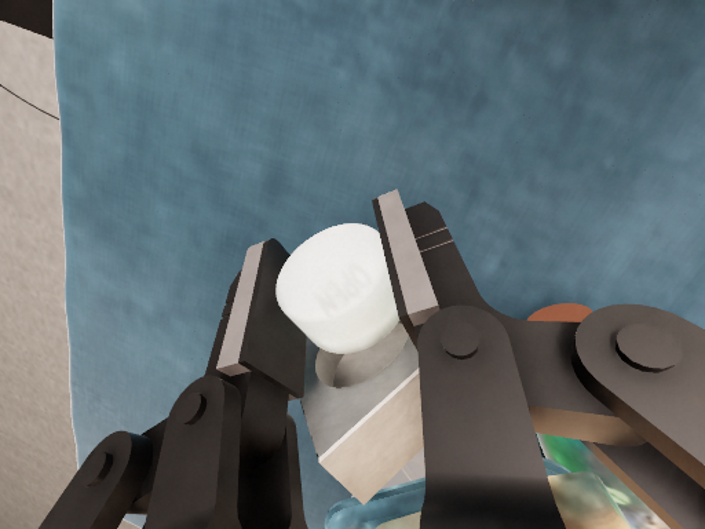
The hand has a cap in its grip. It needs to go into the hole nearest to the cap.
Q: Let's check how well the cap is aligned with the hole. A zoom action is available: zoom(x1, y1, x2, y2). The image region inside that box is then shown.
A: zoom(280, 220, 490, 430)
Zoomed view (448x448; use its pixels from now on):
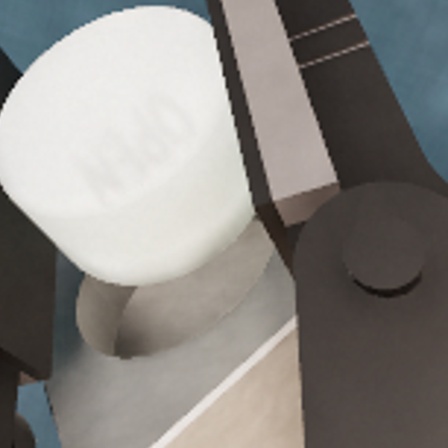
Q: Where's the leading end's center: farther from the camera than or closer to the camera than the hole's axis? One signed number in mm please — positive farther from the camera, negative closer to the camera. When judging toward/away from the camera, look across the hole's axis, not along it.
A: +0.3
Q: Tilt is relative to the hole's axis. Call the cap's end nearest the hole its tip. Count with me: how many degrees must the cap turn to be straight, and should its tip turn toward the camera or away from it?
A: 20 degrees, toward the camera.
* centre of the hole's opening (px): (173, 254)
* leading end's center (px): (158, 174)
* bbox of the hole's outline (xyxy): [76, 173, 278, 357]
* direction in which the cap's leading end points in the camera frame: [0.40, 0.64, 0.66]
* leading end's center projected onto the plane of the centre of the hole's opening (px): (199, 232)
